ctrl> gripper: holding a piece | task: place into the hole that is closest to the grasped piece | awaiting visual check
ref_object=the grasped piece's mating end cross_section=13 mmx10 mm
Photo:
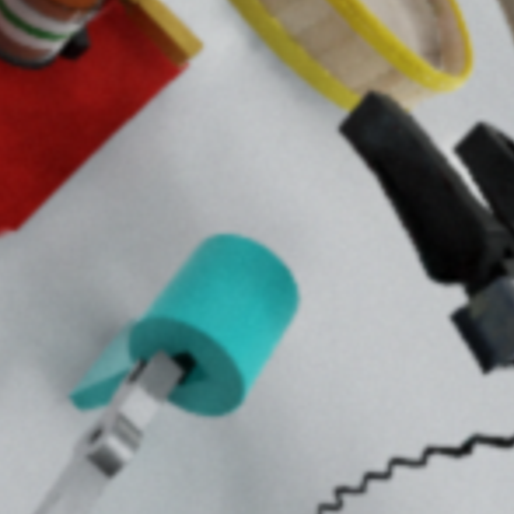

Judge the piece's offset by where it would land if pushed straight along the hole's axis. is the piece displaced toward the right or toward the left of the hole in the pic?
toward the left
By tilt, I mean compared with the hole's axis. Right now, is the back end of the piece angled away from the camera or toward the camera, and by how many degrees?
Away from the camera, 6 degrees
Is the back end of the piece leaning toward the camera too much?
No
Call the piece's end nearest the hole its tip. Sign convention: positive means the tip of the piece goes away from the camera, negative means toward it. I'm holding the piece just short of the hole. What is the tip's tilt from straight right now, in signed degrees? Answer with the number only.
-6
